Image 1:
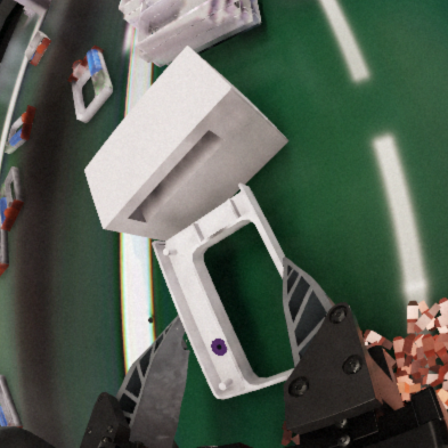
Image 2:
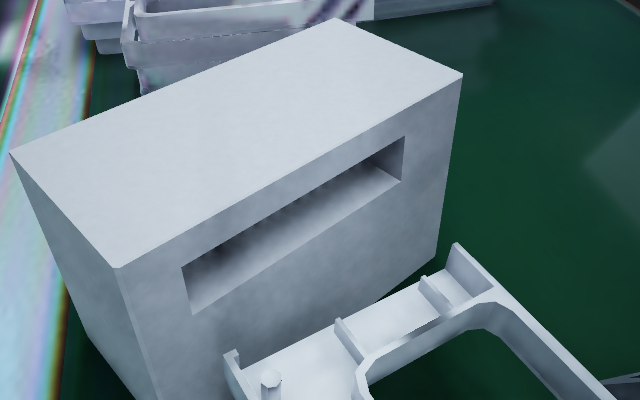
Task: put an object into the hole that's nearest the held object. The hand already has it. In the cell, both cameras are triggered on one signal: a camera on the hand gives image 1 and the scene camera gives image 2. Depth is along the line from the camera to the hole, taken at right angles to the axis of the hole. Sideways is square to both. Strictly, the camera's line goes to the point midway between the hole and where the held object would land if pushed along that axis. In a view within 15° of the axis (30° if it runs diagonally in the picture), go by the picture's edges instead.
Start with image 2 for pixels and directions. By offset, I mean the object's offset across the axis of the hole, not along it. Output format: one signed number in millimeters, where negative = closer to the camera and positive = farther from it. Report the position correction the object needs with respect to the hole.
-7.9

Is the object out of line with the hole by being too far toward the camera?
No

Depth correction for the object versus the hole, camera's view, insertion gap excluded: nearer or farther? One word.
nearer

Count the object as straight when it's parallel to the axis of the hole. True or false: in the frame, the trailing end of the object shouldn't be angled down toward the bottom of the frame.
True

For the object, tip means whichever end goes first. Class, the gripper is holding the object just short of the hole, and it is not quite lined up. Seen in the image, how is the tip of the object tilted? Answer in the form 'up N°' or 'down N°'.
up 11.5°

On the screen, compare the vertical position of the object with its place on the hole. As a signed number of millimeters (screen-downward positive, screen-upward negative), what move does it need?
-10.6 mm
